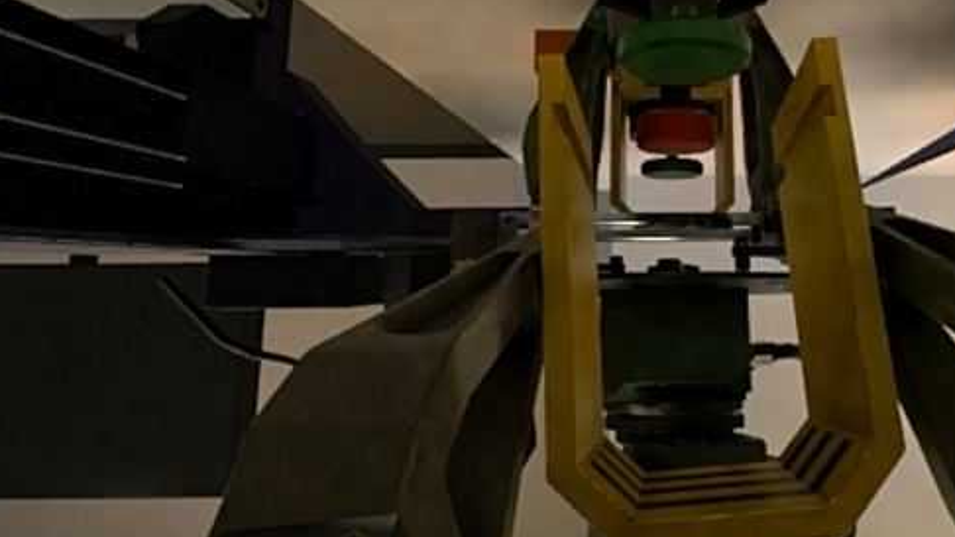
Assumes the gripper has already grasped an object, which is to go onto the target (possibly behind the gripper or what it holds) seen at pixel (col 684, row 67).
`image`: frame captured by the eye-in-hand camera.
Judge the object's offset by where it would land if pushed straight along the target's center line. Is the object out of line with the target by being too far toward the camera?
Yes
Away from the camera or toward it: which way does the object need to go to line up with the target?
away
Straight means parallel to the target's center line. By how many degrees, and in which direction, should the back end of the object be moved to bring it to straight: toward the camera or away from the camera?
8°, away from the camera
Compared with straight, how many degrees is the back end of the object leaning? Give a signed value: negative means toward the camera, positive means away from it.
-8°
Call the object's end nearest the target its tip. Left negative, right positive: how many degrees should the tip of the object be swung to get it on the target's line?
4°
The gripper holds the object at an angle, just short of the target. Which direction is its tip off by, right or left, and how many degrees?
Left, 4 degrees
